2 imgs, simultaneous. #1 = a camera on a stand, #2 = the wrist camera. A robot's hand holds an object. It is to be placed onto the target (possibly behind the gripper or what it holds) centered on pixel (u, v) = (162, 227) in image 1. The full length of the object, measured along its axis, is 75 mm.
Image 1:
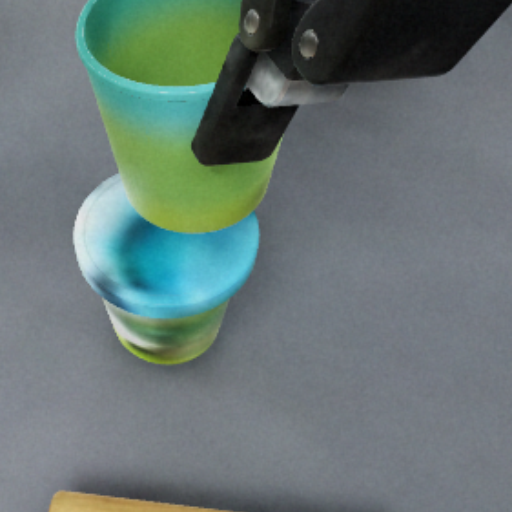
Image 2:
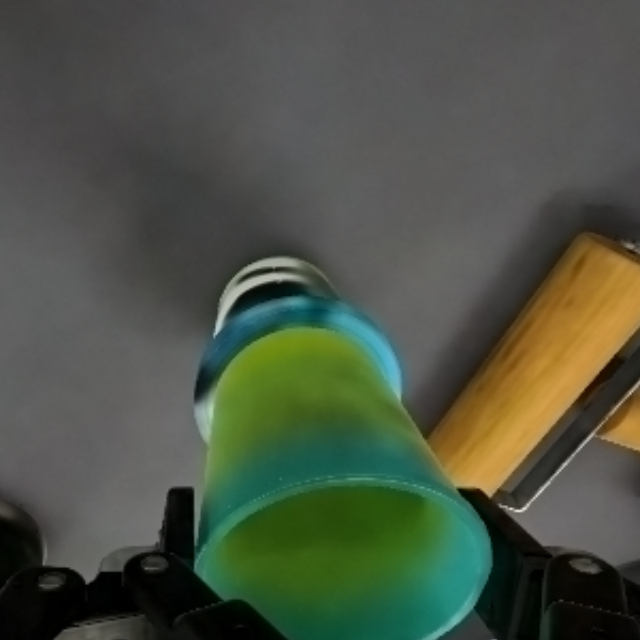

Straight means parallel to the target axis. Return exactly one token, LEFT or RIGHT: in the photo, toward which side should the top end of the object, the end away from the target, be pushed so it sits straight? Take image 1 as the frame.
RIGHT
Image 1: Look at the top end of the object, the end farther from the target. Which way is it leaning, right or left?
Left
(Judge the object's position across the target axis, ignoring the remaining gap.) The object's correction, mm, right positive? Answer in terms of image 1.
-11.6 mm
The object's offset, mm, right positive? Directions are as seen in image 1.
11.6 mm
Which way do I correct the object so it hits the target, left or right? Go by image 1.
left
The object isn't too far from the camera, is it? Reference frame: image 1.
Yes, it is.
